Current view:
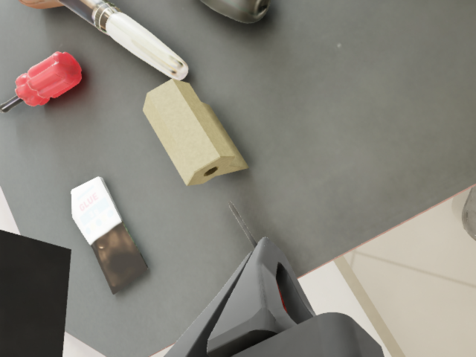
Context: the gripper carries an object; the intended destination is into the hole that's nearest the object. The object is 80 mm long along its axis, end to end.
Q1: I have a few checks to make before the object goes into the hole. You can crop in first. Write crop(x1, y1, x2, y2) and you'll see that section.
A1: crop(170, 150, 300, 280)
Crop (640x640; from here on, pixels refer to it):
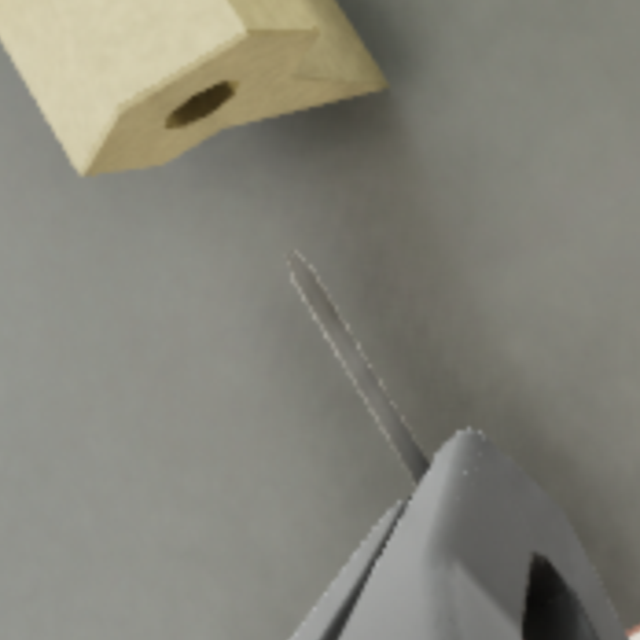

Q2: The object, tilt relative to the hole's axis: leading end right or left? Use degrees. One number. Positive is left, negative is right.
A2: -0.1

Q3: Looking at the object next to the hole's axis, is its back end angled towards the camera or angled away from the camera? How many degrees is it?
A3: 0.3° towards

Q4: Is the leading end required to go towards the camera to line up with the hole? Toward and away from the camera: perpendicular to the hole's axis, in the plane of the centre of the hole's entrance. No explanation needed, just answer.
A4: Yes

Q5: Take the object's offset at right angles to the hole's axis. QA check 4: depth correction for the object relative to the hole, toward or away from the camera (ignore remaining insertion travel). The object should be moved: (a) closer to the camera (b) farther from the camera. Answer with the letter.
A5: a
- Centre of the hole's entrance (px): [202, 104]
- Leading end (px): [288, 250]
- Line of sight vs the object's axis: 79.1°
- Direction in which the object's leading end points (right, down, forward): [-0.51, -0.83, 0.23]

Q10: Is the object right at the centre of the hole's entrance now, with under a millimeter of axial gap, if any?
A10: No
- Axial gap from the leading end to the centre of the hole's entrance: 14.5 mm
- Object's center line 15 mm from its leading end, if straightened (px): [368, 383]
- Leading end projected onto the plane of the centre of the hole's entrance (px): [213, 127]
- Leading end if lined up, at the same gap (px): [280, 234]
